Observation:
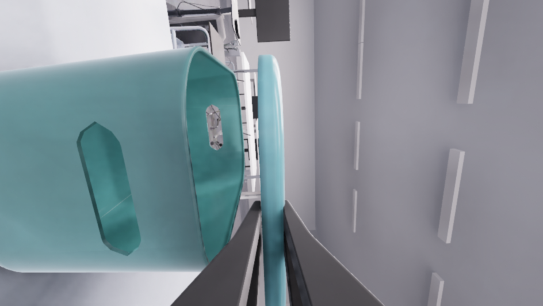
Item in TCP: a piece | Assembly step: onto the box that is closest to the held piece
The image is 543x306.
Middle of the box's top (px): (230, 141)
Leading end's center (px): (265, 155)
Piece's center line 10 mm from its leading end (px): (274, 155)
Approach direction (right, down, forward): [-1.00, 0.06, -0.01]
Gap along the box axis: 38 mm
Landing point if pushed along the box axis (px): (230, 157)
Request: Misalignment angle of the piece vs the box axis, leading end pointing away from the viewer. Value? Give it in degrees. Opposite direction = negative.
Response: 1
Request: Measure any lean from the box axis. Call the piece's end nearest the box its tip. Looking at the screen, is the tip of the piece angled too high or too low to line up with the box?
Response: Too high
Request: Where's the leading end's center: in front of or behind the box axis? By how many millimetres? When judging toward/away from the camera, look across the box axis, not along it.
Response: Unclear from this view: probably between 27 mm in front and 1 mm in front. A closer look or another angle would help.
